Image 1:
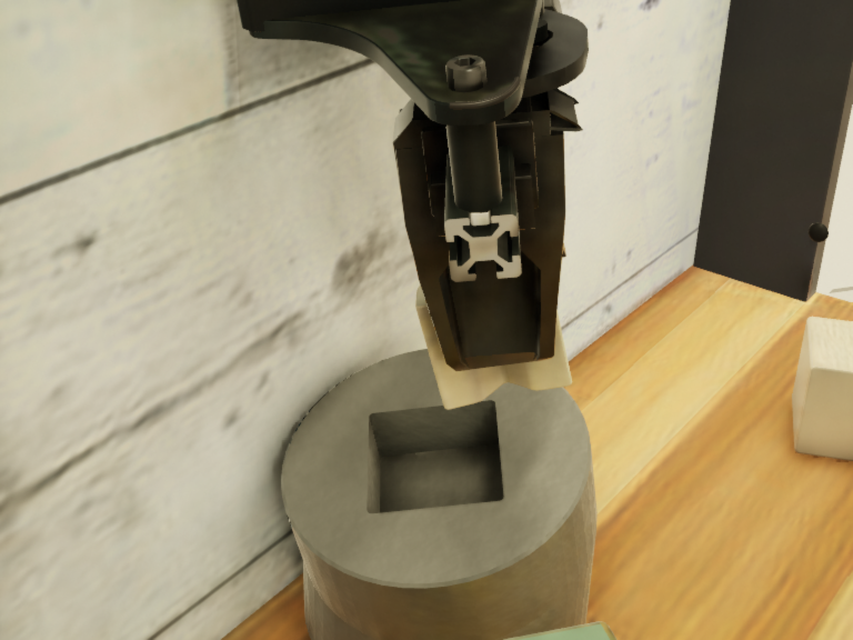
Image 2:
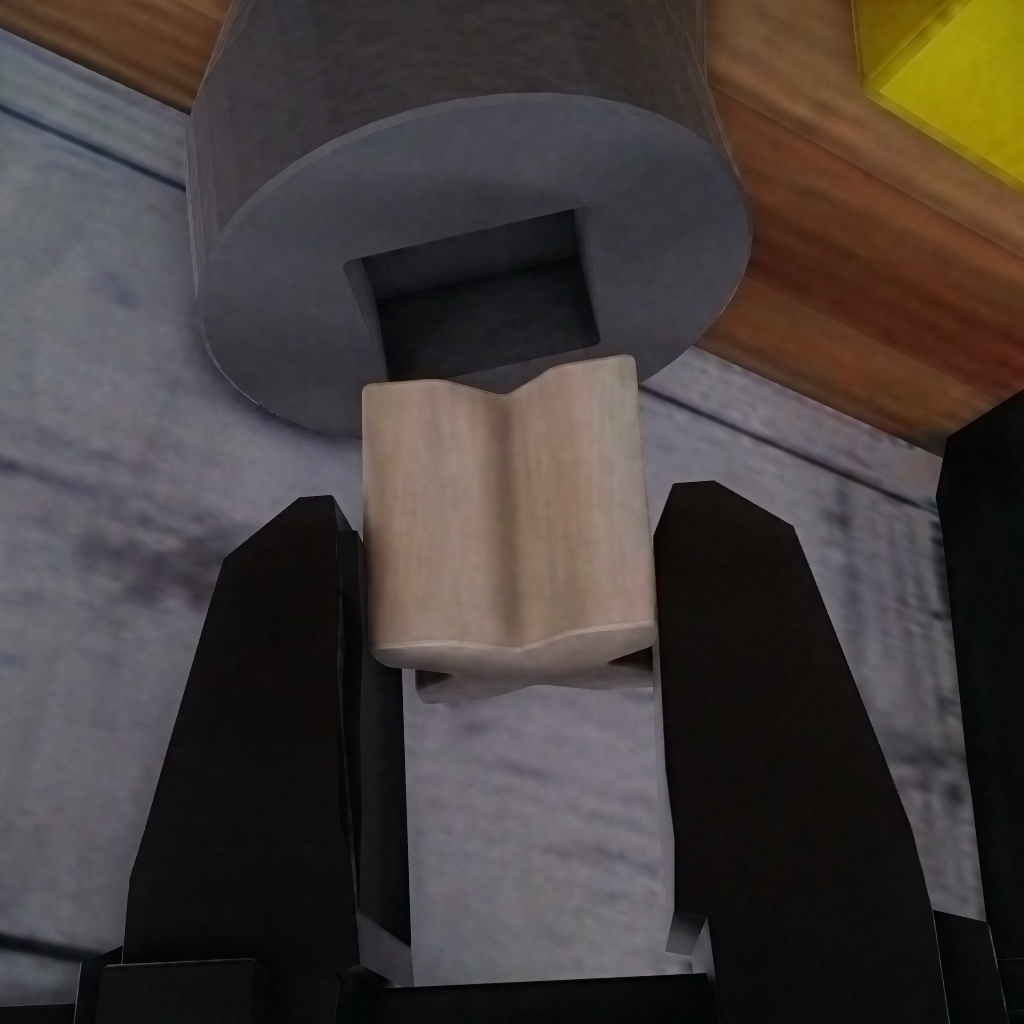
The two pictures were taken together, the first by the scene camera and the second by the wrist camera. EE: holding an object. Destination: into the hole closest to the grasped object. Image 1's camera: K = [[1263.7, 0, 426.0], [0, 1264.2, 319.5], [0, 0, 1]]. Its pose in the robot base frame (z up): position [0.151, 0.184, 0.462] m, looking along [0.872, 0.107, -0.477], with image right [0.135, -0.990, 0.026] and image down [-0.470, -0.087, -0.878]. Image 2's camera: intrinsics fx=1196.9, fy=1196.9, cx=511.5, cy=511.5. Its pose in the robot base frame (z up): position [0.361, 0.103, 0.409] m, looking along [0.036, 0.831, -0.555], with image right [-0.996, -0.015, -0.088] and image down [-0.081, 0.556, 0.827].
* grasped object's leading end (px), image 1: (503, 360)
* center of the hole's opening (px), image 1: (433, 455)
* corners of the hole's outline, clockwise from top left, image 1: (369, 413), (496, 399), (503, 500), (366, 514)
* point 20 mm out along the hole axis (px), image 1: (419, 390)
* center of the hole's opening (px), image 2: (482, 306)
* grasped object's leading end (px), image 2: (514, 423)
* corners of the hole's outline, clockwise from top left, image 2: (339, 260), (591, 204), (601, 345), (391, 390)
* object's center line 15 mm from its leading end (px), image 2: (522, 570)
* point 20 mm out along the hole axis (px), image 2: (512, 450)
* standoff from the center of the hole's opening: 27 mm
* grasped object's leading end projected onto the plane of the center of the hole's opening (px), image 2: (468, 210)
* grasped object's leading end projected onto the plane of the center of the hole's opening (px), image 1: (516, 449)

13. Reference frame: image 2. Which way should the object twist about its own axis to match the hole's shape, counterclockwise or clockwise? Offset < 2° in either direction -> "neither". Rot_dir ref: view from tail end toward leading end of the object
clockwise

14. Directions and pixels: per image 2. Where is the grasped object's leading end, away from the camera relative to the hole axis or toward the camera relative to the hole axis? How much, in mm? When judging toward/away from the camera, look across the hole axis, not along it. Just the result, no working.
toward, 18 mm

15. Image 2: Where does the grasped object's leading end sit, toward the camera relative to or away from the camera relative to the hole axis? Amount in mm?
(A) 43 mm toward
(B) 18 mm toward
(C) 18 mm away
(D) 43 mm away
B

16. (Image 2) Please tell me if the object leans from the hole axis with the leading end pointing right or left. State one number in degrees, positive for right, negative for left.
8.3

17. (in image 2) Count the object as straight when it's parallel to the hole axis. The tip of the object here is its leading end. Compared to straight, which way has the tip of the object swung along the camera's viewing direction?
Toward the camera

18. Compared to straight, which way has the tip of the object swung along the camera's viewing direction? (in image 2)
Toward the camera
